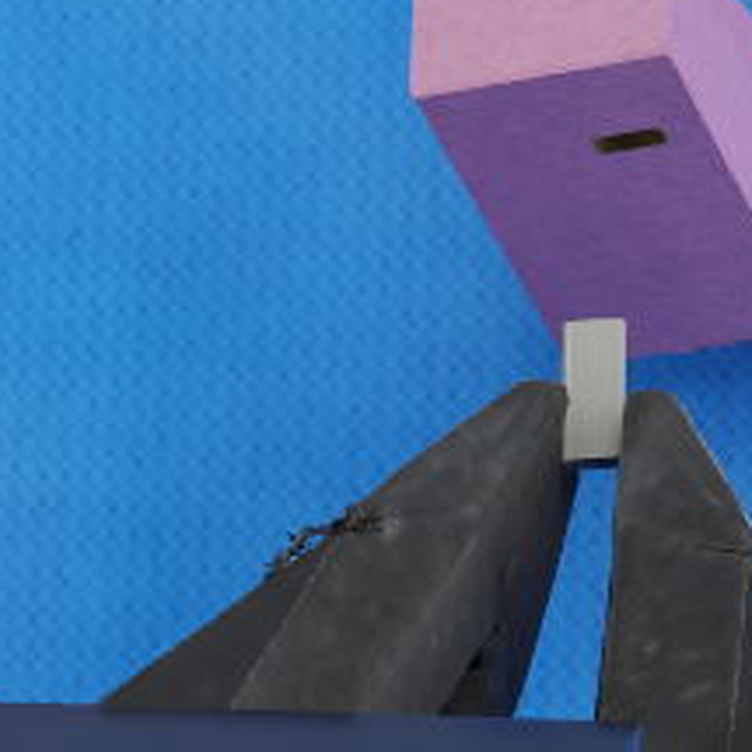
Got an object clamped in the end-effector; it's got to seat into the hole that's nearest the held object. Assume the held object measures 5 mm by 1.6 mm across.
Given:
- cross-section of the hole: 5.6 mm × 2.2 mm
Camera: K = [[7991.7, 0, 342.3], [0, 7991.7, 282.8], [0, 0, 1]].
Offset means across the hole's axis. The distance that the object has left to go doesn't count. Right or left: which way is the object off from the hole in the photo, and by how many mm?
Left, 3 mm
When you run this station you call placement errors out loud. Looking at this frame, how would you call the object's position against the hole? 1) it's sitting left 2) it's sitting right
1
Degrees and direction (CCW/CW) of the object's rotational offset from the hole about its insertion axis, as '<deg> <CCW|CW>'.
11 CW
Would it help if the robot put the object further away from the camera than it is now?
Yes
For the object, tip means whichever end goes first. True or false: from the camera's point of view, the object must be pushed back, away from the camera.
True
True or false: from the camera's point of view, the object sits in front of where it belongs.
True
